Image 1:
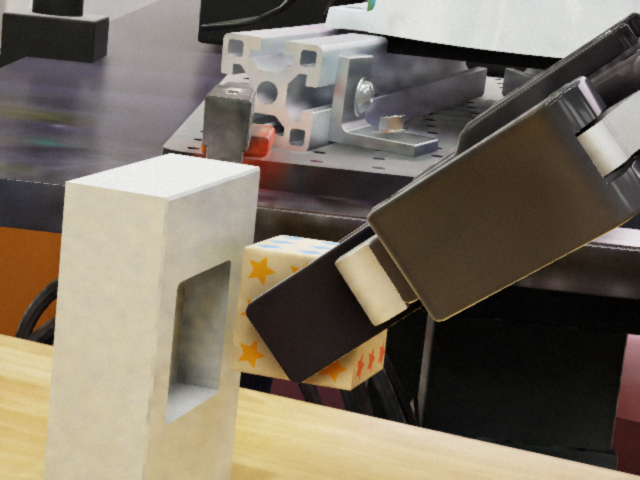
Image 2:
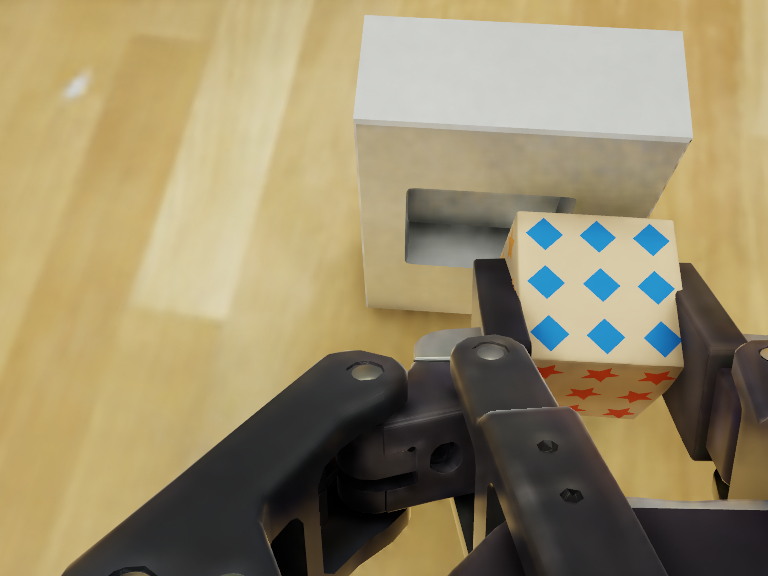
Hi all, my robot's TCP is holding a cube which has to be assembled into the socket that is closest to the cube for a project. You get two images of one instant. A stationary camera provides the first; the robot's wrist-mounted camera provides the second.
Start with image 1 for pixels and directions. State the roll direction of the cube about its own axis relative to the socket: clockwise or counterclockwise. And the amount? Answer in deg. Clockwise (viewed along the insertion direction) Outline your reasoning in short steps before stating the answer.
Across its leading end, its midline runs from (248, 360) to (260, 239)
Matched to the socket, that would run from (249, 359) to (258, 239)
So it's rolled about 3° clockwise
So: Clockwise, 3°
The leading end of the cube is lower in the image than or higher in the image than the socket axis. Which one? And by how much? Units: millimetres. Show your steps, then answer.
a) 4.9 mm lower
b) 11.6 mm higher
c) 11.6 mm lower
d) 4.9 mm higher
Leading end at (254, 300), socket at (199, 340)
Gap along the axis ≈ 6.3 mm
Pushed straight in, it lands at (229, 296)
Its miss has a component of 48.7 px toward the top of the picture
Scale that way ≈ 4.19 px/mm
Offset = 48.7 / 4.19 = 11.6 mm
So: b
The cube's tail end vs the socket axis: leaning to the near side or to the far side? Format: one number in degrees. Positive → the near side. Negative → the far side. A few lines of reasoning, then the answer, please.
If it were straight, the cube would be seen about 72° from end-on
It's seen about 72° from end-on
Its tail end leans 72 - 72 = 0°
So: 0
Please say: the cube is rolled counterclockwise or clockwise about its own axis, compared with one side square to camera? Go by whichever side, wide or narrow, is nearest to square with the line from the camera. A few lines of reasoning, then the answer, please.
Across its leading end, its midline runs from (248, 360) to (260, 239)
Square to the camera, that would run from (244, 361) to (263, 239)
So it's rolled about 10° counterclockwise
So: Counterclockwise
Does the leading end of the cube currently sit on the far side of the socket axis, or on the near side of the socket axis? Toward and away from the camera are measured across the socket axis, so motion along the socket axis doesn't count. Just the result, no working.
Far side
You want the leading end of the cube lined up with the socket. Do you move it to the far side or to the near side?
Near side
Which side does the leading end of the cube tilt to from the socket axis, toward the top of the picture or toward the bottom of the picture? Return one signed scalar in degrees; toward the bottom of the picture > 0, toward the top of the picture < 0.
1
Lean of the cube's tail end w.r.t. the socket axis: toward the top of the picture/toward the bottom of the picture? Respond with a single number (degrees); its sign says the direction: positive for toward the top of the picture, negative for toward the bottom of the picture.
1
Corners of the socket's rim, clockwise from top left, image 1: (177, 283), (231, 258), (219, 391), (164, 427)
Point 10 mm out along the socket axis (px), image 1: (239, 347)
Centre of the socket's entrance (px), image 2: (483, 233)
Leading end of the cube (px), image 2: (576, 249)
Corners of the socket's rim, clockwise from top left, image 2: (406, 187), (578, 197), (549, 273), (404, 263)
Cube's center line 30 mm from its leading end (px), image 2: (581, 389)
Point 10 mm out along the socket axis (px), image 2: (482, 275)
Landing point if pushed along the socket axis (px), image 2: (575, 222)
